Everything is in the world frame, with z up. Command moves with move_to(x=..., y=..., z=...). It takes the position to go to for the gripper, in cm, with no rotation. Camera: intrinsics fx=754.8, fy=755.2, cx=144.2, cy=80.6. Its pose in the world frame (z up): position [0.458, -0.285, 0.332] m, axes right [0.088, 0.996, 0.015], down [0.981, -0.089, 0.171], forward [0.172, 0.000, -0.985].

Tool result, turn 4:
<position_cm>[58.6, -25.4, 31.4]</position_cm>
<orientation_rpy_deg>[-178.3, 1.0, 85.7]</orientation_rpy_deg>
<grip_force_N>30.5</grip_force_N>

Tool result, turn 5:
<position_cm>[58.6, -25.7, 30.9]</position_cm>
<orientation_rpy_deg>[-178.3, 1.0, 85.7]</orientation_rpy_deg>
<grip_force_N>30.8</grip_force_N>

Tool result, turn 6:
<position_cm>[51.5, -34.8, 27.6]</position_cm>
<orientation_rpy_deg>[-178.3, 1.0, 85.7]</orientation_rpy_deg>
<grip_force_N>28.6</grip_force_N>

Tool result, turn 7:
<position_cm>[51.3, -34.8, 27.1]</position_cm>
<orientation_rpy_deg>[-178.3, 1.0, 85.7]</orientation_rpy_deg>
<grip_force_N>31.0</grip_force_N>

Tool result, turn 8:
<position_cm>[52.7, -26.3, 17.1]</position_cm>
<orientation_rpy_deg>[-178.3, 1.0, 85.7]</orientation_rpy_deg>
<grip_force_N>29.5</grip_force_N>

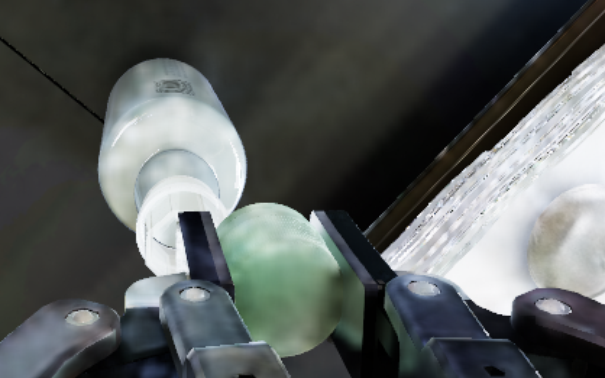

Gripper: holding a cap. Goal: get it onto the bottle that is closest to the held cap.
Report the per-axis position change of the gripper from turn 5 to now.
[-5.9, -0.6, -13.8]

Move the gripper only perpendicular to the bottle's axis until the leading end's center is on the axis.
move_to(x=53.0, y=-27.9, z=17.1)
